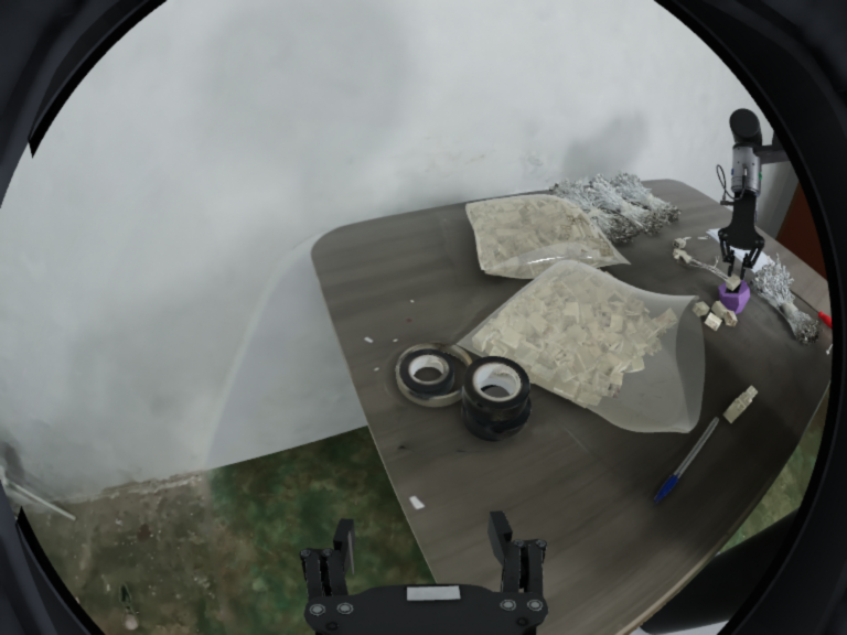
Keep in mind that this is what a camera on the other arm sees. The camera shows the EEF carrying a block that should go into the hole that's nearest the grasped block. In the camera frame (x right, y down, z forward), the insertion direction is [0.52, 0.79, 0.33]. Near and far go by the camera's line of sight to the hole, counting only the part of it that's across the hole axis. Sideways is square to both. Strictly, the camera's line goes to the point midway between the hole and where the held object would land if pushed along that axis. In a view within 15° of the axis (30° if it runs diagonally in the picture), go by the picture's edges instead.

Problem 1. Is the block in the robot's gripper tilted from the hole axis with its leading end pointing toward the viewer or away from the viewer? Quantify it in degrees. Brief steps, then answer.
If it were straight, the block would be seen about 57° from end-on
It's seen about 44° from end-on
Its tail end leans 57 - 44 = 13° toward the viewer, so its leading end points away from the viewer
So: away, 13°
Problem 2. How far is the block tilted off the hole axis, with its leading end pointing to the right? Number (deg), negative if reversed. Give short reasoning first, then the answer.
Leading end at (733, 284)
10 mm back along its center line: (733, 280)
If it were straight, that would be at (732, 280)
The difference has a component of 0.6 px to the right
At about 0.52 px/mm, that's 0.6 / 0.52 = 1.2 mm
Its tail end leans asin(1.2 / 10) = 7° that way, so its leading end points to the left
So: -7
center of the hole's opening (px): (733, 287)
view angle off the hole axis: 57°
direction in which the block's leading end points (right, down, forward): [0.55, 0.63, 0.55]
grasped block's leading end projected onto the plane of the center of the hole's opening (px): (733, 287)
